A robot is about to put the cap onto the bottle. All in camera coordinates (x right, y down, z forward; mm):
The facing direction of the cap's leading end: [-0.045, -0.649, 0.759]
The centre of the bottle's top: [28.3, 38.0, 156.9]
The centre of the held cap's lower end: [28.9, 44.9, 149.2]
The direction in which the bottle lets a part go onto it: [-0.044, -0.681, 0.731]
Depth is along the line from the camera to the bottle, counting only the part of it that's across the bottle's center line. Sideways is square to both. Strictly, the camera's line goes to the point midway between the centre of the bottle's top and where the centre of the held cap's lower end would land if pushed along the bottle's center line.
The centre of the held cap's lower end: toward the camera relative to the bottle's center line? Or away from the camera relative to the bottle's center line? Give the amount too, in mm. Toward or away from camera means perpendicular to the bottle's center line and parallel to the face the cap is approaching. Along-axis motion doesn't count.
Toward, 0.1 mm

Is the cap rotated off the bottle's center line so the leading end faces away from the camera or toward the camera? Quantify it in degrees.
Away, 2°

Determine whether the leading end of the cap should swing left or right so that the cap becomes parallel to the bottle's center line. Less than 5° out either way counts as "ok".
ok

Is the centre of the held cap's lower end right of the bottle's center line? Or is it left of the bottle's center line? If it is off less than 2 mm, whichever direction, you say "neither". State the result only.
neither
